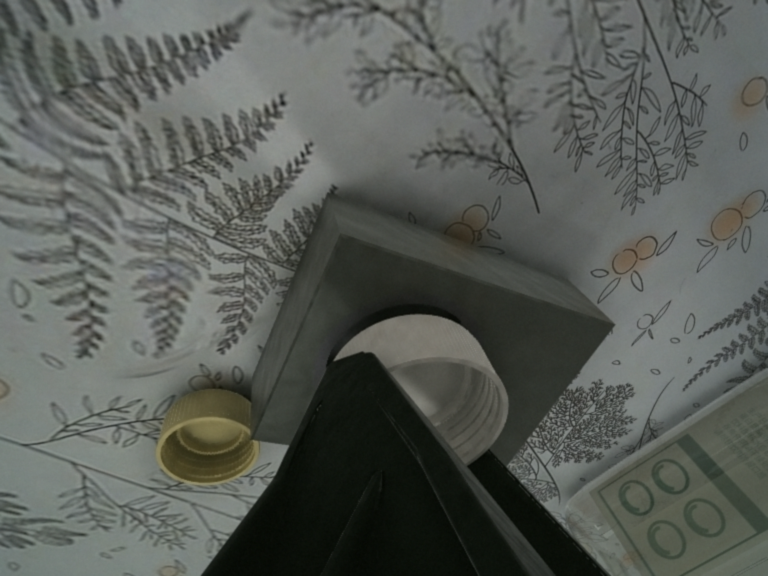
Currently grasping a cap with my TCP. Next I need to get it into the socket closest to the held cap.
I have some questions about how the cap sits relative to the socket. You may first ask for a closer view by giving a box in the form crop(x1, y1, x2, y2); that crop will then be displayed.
crop(250, 190, 530, 470)
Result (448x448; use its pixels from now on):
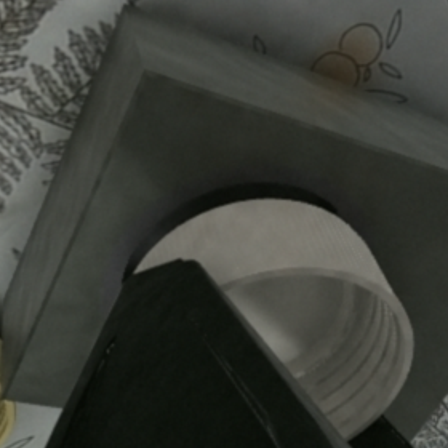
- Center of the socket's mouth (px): (242, 284)
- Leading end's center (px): (248, 298)
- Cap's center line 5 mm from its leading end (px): (255, 321)
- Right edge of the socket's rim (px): (356, 242)
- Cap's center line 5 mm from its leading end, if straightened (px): (256, 320)
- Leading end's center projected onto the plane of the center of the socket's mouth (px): (235, 264)
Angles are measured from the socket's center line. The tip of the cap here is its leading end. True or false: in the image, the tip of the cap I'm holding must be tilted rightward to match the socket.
False
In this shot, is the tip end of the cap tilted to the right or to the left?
It's tilted to the right.
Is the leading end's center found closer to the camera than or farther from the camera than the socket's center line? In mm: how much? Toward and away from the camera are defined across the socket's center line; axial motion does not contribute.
5 mm closer
